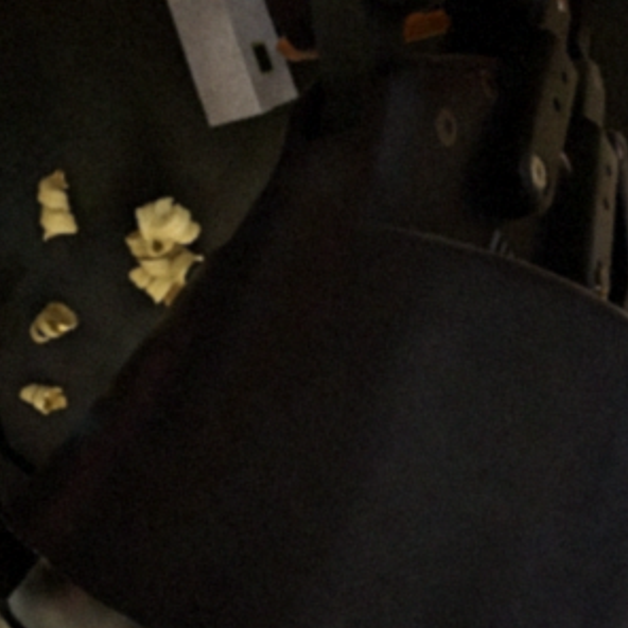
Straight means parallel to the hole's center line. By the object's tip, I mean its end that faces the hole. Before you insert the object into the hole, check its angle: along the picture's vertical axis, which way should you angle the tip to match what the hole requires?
Down
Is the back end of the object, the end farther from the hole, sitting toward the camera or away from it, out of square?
Toward the camera
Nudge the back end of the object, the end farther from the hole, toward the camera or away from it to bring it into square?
Away from it
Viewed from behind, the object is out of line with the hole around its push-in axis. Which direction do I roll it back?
Clockwise
